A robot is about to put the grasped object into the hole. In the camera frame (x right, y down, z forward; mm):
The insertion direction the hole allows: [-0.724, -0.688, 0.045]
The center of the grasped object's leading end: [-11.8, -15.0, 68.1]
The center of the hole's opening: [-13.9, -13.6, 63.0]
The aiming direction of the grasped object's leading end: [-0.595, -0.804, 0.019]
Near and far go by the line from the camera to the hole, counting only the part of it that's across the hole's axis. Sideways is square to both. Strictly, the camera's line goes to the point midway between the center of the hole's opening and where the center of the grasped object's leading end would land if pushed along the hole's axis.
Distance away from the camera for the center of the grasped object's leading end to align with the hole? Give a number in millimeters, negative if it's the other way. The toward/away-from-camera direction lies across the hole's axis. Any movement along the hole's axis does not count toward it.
-5.1

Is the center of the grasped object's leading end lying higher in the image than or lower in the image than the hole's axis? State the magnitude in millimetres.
higher, 2.3 mm

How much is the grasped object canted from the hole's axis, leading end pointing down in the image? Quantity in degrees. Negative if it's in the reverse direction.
-10

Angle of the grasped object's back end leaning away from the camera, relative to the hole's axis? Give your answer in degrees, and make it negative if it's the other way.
1
